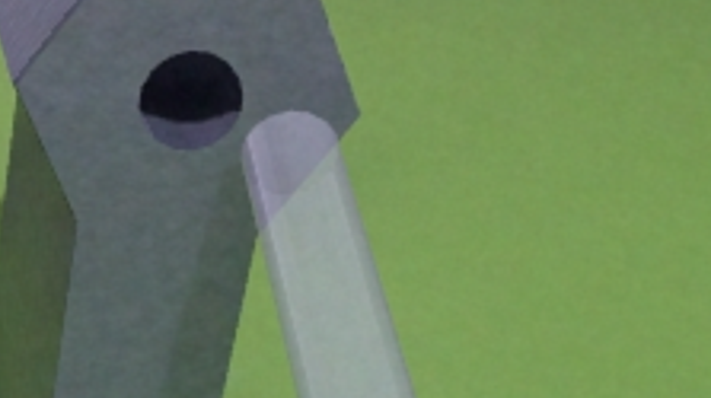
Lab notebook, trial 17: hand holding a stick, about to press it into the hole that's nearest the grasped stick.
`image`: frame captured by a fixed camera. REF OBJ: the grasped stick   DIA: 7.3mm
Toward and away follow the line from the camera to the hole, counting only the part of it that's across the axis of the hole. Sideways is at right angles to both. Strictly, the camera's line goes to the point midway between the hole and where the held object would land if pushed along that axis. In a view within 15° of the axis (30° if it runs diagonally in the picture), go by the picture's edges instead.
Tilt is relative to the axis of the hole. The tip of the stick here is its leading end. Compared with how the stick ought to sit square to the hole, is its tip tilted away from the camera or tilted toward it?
Toward it
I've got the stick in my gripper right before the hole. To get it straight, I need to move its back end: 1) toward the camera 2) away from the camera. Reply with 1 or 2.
1
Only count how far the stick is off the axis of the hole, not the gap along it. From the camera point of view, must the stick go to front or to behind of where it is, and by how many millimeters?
To front, 6 mm
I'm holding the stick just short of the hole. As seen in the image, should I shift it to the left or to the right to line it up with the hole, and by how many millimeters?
To the left, 5 mm
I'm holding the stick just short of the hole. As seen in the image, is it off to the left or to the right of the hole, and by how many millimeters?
To the right, 5 mm
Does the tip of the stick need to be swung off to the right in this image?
No.
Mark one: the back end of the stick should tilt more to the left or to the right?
right
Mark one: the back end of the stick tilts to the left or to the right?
left
